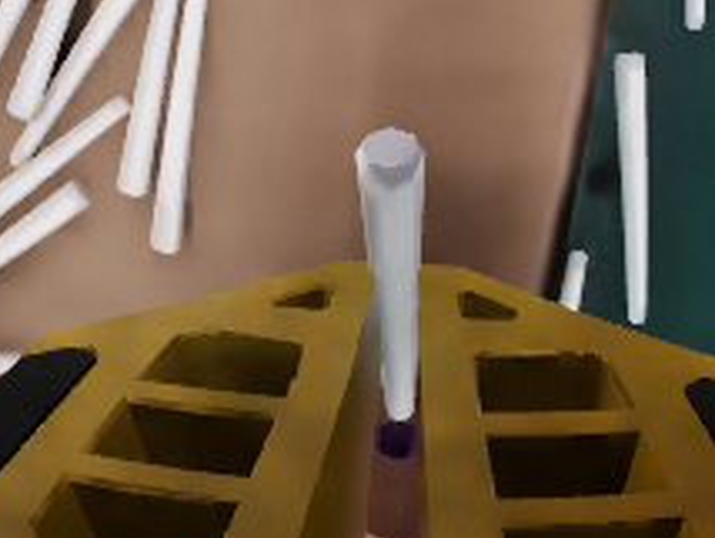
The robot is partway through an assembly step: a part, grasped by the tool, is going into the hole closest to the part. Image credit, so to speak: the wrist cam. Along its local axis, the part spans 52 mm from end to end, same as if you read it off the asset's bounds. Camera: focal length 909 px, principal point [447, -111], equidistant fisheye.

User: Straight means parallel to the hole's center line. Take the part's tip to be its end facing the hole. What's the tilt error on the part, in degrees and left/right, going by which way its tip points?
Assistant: 5° right

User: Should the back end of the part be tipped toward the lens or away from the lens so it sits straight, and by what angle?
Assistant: Away from the lens, 2°

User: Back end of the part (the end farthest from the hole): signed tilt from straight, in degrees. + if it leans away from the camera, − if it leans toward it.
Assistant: -2°

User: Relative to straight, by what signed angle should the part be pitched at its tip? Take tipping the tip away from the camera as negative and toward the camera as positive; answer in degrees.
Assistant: +2°
